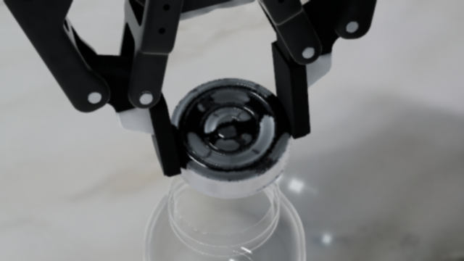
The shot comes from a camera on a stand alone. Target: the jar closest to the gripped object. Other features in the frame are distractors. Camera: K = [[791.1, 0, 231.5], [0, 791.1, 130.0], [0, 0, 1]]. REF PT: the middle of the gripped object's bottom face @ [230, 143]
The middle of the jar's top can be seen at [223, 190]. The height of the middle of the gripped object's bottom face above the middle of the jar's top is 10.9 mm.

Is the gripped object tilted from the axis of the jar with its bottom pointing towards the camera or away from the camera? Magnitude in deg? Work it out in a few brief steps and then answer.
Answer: If it were straight, the gripped object would be seen about 39° from end-on
It's seen about 30° from end-on
Its top leans 39 - 30 = 9° towards the camera, so its bottom points away from the camera
Final answer: 9° away
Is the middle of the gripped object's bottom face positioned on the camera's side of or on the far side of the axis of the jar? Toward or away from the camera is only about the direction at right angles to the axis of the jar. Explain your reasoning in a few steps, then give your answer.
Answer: Bottom at [230, 143], jar at [223, 190]
Gap along the axis ≈ 10.9 mm
Pushed straight on, it lands at [230, 159]
Its miss has a component of 31.3 px away from the camera
Scale that way ≈ 1.84 px/mm
Offset = 31.3 / 1.84 = 17.0 mm
Final answer: far side
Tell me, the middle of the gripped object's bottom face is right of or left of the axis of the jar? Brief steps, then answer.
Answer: Bottom at [230, 143], jar at [223, 190]
Gap along the axis ≈ 10.9 mm
Pushed straight on, it lands at [230, 159]
Its miss has a component of 7.1 px right
Scale that way ≈ 2.3 px/mm
Offset = 7.1 / 2.3 = 3.1 mm
Final answer: right
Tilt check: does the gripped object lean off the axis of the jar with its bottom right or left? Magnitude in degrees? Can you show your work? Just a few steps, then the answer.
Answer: Bottom at [230, 143]
10 mm back along its center line: [229, 131]
If it were straight, that would be at [230, 128]
The difference has a component of 0.4 px left
At about 2.38 px/mm, that's 0.4 / 2.38 = 0.2 mm
Its top leans asin(0.2 / 10) = 1° that way, so its bottom points right
Final answer: 1° right
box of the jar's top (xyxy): [168, 147, 279, 238]
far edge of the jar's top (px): [223, 147]
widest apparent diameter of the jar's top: 111 px
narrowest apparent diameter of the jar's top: 89 px
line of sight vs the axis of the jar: 36°
